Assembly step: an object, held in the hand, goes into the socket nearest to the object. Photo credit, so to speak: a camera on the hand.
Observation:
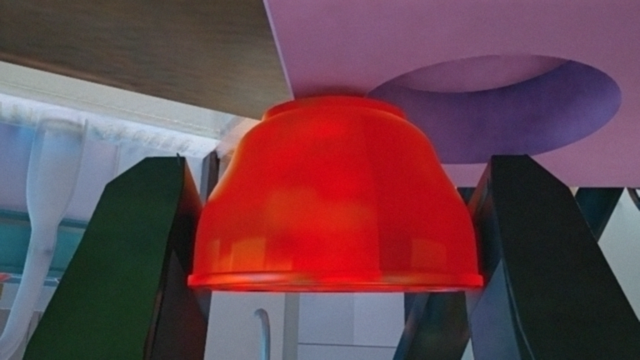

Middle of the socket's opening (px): [477, 121]
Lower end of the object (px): [333, 122]
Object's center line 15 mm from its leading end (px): [334, 207]
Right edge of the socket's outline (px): [614, 116]
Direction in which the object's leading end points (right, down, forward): [0.00, -0.98, 0.22]
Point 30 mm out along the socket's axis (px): [489, 294]
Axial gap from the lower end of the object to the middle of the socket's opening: 1 mm
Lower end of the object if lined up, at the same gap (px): [478, 128]
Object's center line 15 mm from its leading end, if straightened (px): [332, 205]
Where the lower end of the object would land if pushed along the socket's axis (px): [334, 114]
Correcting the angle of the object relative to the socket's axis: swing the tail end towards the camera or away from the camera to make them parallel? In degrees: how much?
6 degrees towards
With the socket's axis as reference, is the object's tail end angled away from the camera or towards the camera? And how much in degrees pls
6 degrees away
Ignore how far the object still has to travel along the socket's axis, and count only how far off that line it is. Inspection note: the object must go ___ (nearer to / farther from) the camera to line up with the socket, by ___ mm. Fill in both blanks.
Farther from, 5 mm
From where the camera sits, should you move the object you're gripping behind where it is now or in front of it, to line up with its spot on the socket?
Behind
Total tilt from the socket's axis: 6 degrees
